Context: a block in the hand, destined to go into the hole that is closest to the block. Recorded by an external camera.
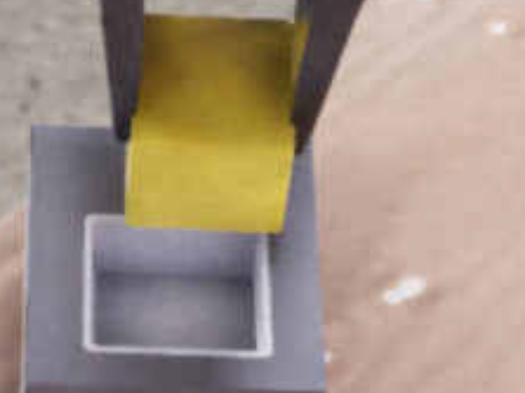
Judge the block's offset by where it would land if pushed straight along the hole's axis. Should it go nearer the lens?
Yes
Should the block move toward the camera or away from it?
toward
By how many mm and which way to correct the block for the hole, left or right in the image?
3 mm left
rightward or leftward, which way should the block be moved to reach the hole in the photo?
leftward
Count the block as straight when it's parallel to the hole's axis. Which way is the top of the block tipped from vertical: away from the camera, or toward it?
toward
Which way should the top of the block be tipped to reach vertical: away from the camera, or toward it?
away
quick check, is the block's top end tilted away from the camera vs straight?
no
